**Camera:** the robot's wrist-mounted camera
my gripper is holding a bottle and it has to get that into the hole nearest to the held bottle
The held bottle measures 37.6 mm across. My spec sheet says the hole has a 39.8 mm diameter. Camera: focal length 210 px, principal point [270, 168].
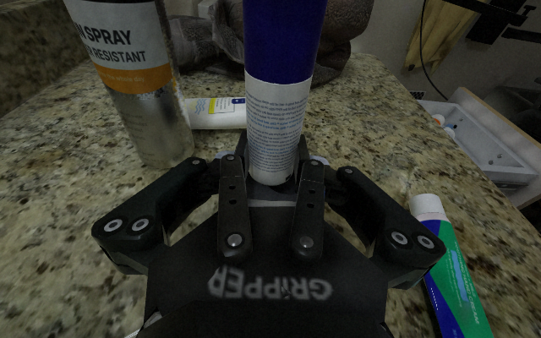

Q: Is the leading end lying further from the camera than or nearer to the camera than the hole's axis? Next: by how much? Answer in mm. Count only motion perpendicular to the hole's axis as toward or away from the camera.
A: Further, 1 mm

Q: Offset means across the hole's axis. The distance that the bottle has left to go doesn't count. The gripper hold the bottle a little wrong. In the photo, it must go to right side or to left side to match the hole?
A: Right side

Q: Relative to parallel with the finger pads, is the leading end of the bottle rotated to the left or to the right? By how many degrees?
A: 0 degrees

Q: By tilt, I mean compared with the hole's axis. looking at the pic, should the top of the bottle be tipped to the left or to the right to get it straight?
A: right

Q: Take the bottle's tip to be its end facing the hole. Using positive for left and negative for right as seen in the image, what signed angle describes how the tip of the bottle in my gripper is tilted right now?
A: -3°
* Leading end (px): [270, 169]
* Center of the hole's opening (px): [285, 175]
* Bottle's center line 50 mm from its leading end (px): [274, 119]
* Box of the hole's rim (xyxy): [262, 158, 309, 194]
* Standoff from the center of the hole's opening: 1 mm
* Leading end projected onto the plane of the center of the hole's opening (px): [270, 170]
